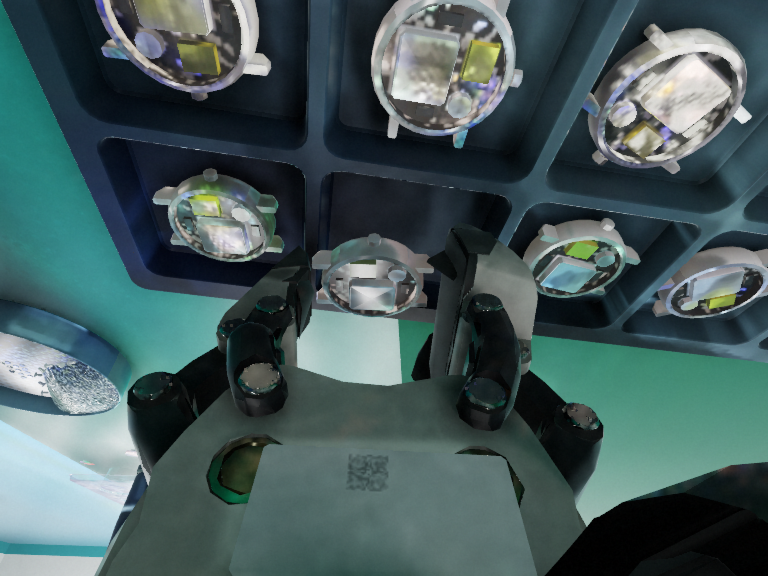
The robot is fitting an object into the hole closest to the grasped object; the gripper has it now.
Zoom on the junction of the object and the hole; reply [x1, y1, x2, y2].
[200, 0, 660, 460]
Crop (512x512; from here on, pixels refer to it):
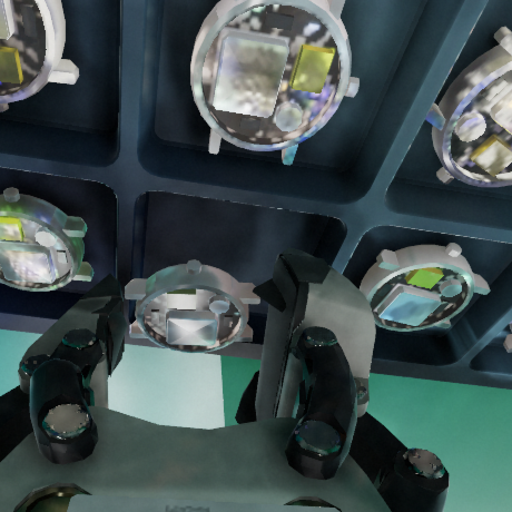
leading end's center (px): (192, 299)
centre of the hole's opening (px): (226, 281)
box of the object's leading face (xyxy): [138, 260, 246, 331]
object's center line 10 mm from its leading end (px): (191, 322)
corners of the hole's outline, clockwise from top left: (136, 188), (352, 220), (289, 347), (129, 327)
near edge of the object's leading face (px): (192, 260)
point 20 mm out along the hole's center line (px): (225, 329)
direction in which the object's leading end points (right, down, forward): [0.01, -0.78, 0.63]
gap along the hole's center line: 2.6 mm
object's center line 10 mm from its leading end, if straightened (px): (191, 322)
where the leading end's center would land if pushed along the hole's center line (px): (193, 293)
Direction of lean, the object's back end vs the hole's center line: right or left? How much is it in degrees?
right, 1°
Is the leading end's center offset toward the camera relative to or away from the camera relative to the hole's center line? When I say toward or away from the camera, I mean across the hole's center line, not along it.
away
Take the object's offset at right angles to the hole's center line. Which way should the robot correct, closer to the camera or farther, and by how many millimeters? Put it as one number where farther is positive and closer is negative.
-6.8 mm
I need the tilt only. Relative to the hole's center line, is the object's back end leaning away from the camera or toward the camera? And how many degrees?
0°
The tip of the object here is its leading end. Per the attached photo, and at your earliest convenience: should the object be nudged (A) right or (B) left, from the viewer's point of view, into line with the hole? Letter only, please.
A
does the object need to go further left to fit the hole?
no
